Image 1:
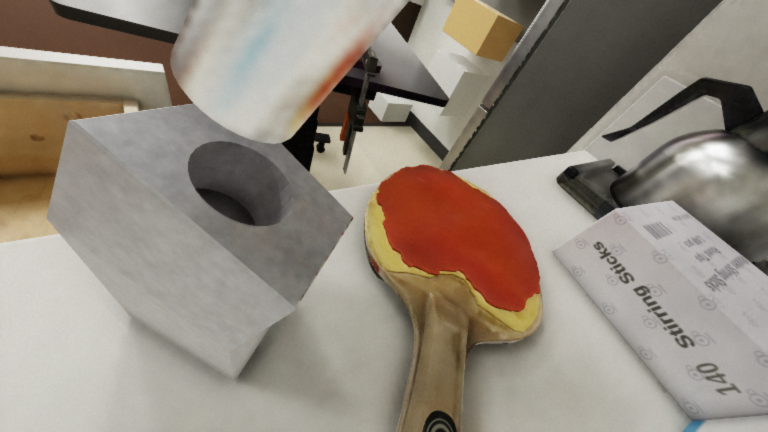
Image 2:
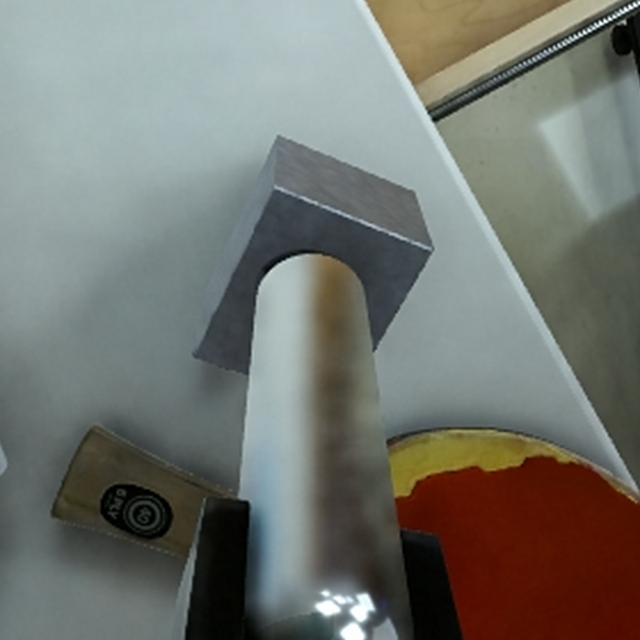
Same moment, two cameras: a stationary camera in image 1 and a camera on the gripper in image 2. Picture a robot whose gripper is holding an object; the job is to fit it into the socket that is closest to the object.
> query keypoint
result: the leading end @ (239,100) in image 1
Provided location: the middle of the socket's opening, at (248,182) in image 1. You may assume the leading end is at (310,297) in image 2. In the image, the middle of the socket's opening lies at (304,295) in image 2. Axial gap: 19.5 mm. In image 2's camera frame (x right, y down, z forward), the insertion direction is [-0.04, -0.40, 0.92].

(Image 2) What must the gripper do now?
Move the object 2 mm left and 12 mm farther from the camera. Then slide it straight in.
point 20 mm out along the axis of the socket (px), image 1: (287,134)
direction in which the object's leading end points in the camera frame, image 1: [-0.72, 0.51, 0.46]
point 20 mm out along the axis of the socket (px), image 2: (305,339)
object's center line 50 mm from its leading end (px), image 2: (315,453)
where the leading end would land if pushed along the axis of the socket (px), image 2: (309,257)
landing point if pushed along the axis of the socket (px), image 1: (204,154)

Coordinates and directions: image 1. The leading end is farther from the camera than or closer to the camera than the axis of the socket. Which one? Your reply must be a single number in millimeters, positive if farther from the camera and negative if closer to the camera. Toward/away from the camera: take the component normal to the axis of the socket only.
0
